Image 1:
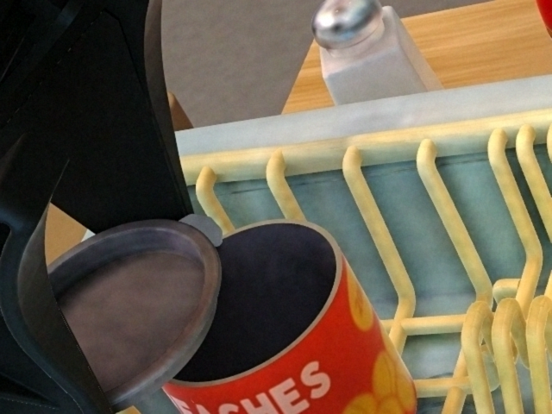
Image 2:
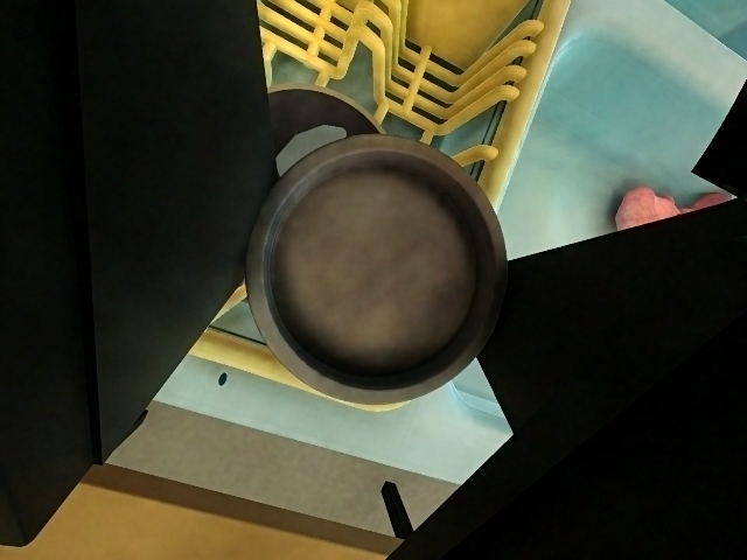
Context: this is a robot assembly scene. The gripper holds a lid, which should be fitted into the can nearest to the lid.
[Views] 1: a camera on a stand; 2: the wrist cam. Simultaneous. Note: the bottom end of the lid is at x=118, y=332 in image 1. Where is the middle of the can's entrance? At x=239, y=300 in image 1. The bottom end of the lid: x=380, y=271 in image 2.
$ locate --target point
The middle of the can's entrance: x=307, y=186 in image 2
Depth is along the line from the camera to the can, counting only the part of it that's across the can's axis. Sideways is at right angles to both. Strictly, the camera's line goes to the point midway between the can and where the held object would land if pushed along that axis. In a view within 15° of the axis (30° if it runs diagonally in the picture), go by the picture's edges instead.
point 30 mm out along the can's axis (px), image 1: x=189, y=223
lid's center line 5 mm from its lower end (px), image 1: x=109, y=320
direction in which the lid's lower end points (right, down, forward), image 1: [0.42, 0.69, 0.60]
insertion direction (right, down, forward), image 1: [0.42, 0.70, 0.57]
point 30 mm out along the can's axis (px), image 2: x=307, y=155
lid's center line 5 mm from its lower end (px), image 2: x=385, y=272
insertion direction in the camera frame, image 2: [-0.20, -0.05, 0.98]
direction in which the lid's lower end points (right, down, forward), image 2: [-0.23, -0.05, 0.97]
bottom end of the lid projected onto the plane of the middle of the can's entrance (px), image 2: x=367, y=270
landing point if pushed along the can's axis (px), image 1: x=152, y=380

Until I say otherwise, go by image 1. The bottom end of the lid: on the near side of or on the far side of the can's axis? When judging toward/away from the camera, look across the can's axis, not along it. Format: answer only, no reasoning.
near side

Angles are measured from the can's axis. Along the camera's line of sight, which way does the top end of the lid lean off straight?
Toward the camera

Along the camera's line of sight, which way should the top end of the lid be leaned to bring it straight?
Away from the camera

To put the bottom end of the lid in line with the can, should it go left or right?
right

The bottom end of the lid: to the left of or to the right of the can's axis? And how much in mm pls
left, 31.4 mm
